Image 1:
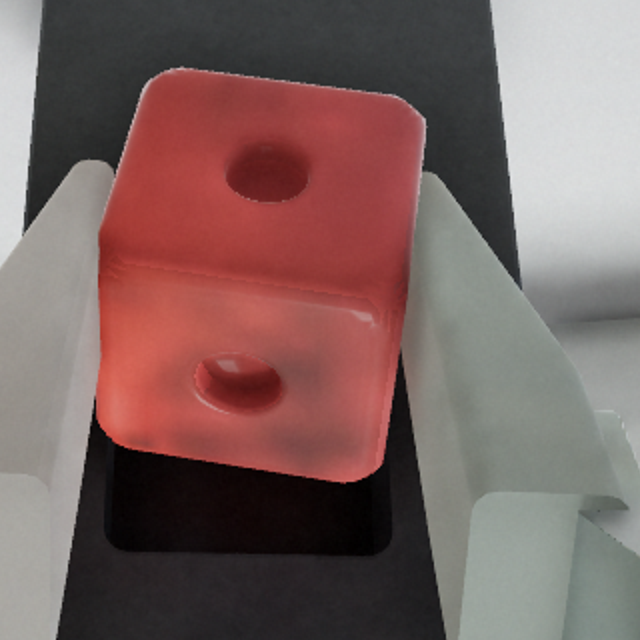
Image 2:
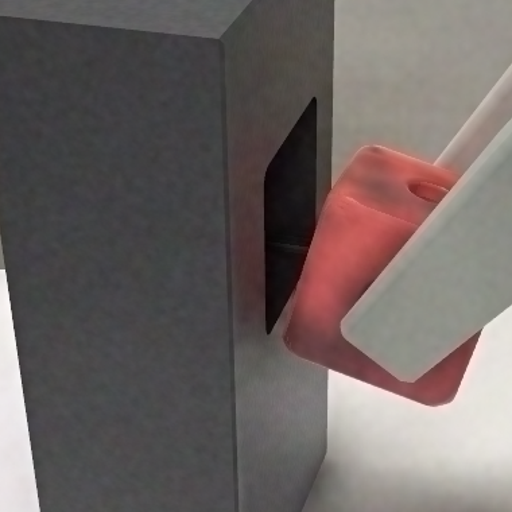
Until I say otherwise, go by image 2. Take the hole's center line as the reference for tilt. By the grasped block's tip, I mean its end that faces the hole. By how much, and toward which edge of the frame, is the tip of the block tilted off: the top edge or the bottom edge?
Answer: 12° toward the top edge
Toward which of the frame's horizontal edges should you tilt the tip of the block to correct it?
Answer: Toward the bottom edge
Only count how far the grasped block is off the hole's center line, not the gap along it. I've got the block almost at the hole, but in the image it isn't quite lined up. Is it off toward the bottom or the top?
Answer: bottom
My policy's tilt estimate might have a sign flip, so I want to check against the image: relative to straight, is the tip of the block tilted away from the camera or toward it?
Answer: The tip is tilted toward the camera.
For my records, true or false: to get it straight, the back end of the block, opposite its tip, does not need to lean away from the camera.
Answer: True
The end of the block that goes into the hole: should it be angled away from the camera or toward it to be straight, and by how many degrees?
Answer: Away from the camera, 7°
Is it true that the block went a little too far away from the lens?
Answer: Yes
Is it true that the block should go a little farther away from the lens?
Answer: No
